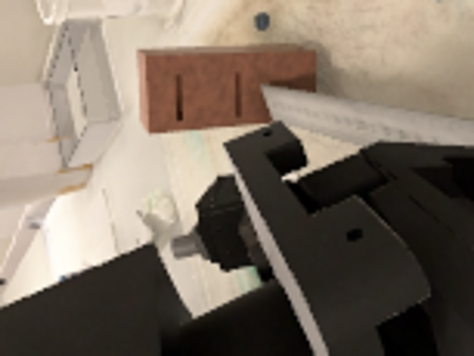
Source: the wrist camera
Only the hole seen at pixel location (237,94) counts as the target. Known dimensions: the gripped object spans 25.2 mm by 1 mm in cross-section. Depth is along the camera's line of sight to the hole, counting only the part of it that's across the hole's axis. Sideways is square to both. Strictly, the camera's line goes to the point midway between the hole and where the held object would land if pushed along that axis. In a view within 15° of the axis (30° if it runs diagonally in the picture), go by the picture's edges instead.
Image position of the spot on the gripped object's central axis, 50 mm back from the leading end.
x=307, y=111

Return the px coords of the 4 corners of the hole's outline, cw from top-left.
x=235, y=72, x=240, y=72, x=240, y=116, x=235, y=116

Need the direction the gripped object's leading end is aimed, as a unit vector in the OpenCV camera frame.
[-0.55, -0.11, 0.83]

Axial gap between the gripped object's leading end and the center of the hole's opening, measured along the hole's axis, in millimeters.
Unclear from this far: roughly 0 to 27 mm. A closer look would help.

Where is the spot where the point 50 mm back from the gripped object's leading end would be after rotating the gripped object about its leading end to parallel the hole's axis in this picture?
x=298, y=119

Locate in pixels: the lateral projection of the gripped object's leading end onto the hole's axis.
x=239, y=95

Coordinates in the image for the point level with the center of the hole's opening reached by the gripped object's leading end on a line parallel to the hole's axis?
x=265, y=101

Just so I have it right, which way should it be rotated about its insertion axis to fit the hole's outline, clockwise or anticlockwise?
Clockwise

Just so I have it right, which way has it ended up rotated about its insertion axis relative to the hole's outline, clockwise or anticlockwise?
Anticlockwise

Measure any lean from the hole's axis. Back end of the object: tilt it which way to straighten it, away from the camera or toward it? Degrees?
Toward the camera, 3°

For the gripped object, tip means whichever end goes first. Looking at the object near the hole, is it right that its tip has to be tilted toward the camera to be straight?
No

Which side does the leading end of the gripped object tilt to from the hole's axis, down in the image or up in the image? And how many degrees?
Down, 7°

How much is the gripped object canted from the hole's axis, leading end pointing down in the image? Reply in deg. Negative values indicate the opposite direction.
7

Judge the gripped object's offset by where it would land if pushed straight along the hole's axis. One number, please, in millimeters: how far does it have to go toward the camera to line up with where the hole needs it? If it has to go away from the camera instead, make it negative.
+18.0 mm

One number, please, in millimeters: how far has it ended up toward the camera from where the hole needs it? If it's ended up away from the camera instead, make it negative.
-18.0 mm
